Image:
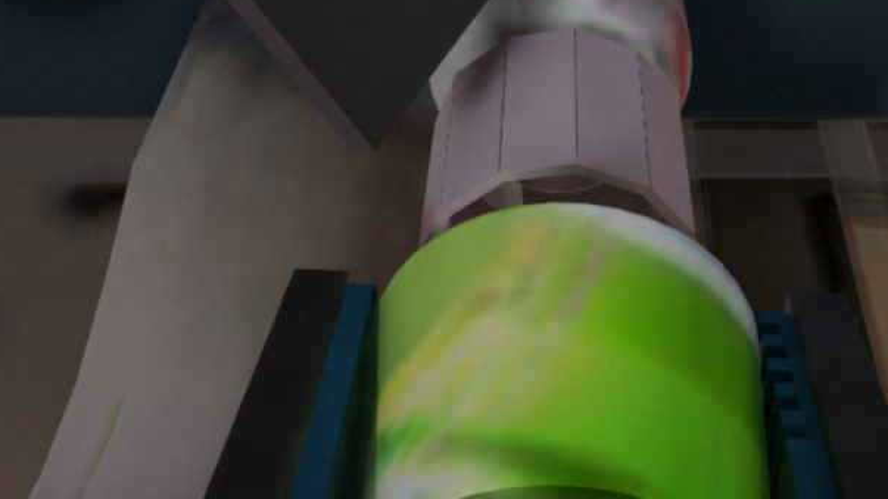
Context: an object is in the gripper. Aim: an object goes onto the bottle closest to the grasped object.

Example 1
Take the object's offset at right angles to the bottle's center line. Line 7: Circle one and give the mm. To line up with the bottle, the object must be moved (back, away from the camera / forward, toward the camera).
Back, away from the camera, 7.7 mm
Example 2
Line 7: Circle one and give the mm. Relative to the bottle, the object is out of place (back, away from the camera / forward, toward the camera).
Forward, toward the camera, 7.7 mm
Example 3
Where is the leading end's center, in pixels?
(562, 348)
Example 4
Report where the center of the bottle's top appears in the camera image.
(559, 279)
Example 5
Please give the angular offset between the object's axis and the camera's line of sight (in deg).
44
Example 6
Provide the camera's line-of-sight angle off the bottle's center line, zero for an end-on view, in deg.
41
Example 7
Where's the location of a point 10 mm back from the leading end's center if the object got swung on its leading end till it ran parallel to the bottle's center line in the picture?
(561, 419)
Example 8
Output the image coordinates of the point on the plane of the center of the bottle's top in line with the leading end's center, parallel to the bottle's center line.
(564, 230)
